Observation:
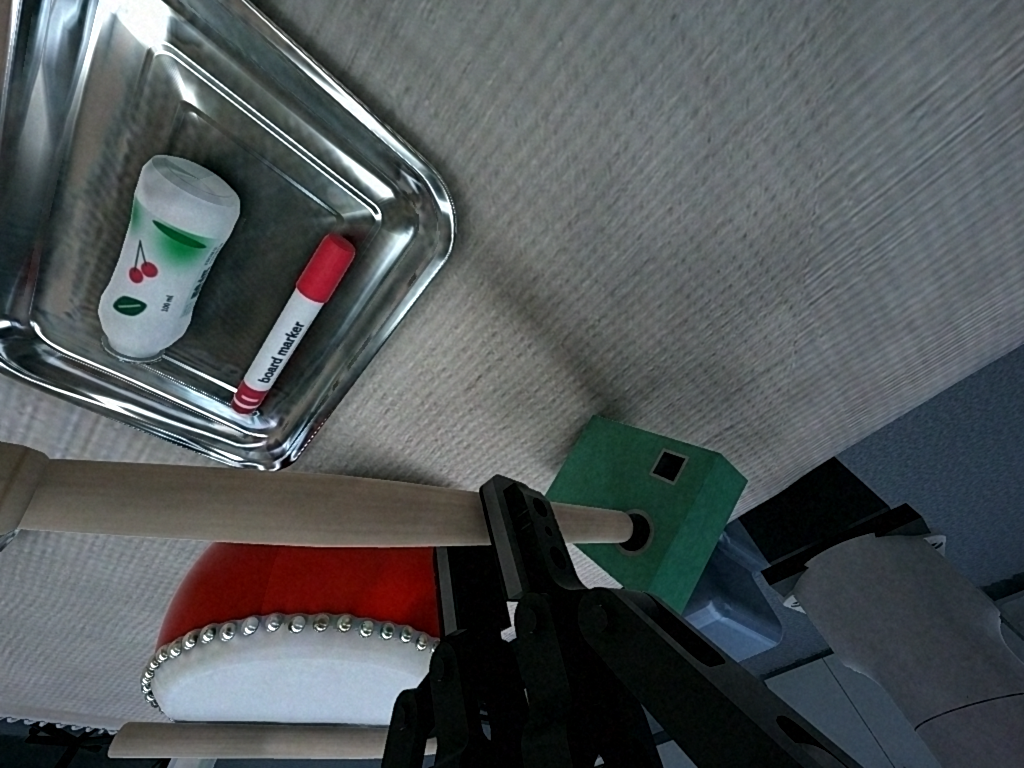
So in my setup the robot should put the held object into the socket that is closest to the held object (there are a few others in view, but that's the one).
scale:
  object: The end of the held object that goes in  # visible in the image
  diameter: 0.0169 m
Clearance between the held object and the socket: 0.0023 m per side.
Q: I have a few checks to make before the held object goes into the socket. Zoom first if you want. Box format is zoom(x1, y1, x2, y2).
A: zoom(520, 450, 680, 610)
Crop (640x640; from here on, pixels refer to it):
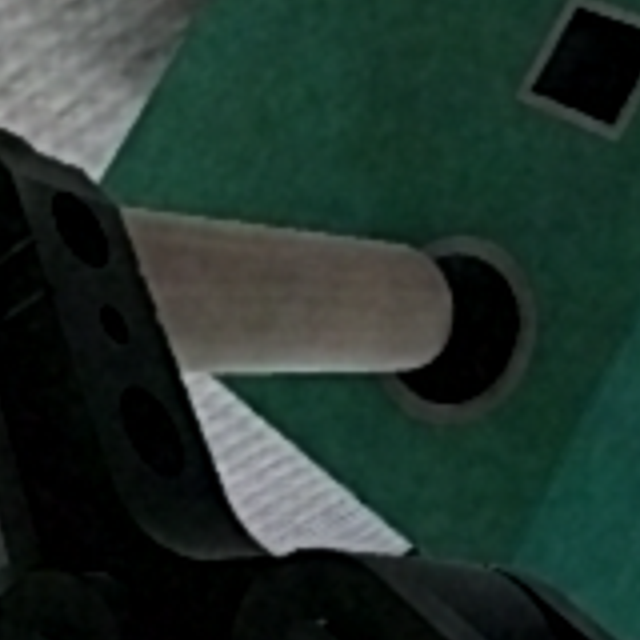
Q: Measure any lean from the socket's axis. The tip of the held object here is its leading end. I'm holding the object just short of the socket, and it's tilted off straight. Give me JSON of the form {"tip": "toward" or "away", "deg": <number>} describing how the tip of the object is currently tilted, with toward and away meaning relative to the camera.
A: {"tip": "away", "deg": 20.1}
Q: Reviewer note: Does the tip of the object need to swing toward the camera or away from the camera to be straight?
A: The tip needs to swing 20.1° toward the camera.
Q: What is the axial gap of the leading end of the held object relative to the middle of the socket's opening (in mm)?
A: 7.3 mm
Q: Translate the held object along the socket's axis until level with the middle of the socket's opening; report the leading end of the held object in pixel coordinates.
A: [430, 324]
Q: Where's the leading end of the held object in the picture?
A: [401, 305]
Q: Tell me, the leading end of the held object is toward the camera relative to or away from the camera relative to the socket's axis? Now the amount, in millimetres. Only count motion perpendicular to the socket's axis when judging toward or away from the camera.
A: Away, 3.2 mm
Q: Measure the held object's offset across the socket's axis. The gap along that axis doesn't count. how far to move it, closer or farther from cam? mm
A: closer, 3.2 mm
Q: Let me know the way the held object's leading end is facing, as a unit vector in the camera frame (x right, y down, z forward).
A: [0.61, 0.30, 0.73]
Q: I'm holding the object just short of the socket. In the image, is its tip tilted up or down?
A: Up
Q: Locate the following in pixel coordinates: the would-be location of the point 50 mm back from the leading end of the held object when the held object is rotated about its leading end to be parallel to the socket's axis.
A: [174, 158]
